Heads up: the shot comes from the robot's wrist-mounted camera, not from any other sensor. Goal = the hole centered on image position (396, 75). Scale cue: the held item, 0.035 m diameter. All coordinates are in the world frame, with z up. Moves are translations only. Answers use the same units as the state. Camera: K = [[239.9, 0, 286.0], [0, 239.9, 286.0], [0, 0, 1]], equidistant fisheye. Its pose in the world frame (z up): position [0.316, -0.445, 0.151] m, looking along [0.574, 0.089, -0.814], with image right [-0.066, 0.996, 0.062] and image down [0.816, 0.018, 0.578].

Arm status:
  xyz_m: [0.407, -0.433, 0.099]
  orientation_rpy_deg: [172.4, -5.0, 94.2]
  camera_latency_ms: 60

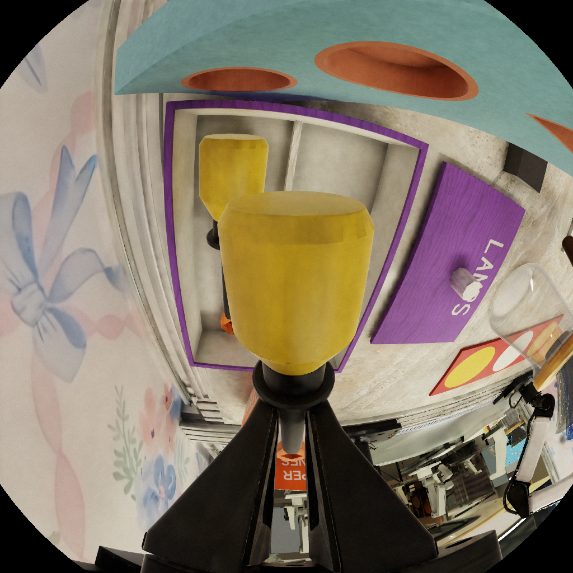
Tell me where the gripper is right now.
[0.407, -0.433, 0.099]
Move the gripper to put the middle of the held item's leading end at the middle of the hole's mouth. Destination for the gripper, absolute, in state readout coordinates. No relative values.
[0.371, -0.409, 0.090]
